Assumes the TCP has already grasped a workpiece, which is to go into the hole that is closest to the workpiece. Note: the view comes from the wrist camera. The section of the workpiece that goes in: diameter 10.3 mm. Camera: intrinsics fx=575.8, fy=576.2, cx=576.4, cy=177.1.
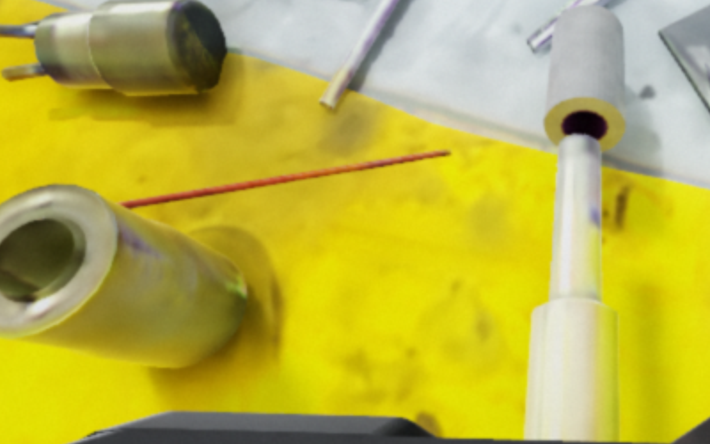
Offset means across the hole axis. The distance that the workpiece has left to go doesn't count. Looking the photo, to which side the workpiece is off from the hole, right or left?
Left
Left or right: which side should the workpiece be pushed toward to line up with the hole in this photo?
right
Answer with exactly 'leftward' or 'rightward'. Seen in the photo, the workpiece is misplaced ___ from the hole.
leftward
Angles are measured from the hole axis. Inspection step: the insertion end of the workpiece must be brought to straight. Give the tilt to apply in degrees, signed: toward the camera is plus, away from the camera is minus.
-9°
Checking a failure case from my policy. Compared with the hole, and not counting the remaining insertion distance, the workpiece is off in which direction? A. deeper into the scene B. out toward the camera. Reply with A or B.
B
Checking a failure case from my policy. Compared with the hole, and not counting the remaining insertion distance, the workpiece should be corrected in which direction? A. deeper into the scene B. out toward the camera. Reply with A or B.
A
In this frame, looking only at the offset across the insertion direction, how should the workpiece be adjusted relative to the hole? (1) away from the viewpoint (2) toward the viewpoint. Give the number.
1
